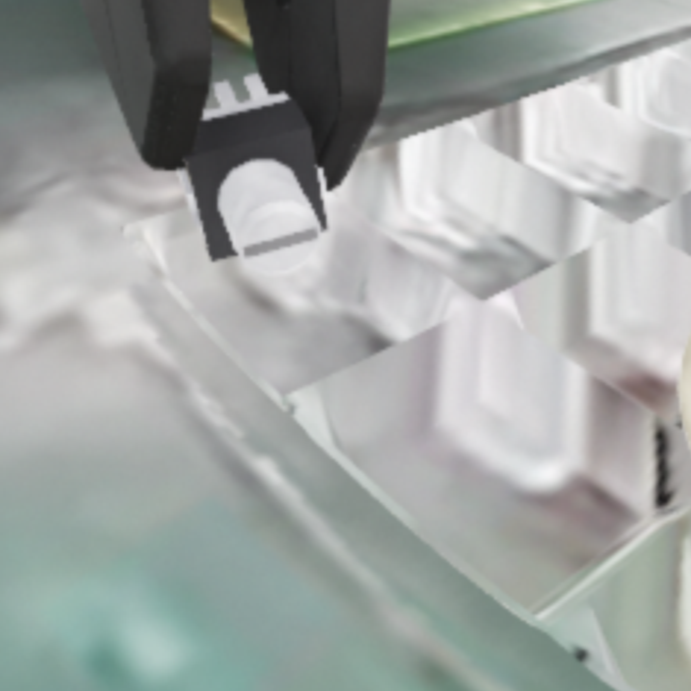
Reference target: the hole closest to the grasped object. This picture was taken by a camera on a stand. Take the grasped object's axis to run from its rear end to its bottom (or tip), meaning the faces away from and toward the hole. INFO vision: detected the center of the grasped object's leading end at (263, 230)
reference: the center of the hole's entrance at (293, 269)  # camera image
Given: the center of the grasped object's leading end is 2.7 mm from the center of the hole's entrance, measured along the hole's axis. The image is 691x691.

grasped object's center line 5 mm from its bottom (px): (251, 178)
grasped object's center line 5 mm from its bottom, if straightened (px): (263, 175)
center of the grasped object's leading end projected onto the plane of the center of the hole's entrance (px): (263, 257)
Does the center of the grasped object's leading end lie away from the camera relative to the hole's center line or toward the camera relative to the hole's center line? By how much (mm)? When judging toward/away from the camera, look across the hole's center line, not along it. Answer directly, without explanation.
away, 1.5 mm
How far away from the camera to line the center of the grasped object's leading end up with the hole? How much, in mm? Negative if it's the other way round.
-1.5
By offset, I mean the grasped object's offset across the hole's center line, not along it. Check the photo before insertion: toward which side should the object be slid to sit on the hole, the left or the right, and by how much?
The right, 2.5 mm
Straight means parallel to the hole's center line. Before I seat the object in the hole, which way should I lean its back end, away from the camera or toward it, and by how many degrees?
Away from the camera, by 4 degrees.
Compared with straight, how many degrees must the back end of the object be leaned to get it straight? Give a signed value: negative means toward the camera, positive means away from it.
+4°
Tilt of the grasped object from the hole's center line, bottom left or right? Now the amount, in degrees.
right, 10°
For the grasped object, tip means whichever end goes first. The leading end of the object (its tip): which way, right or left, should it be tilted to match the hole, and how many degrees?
Left, 10°
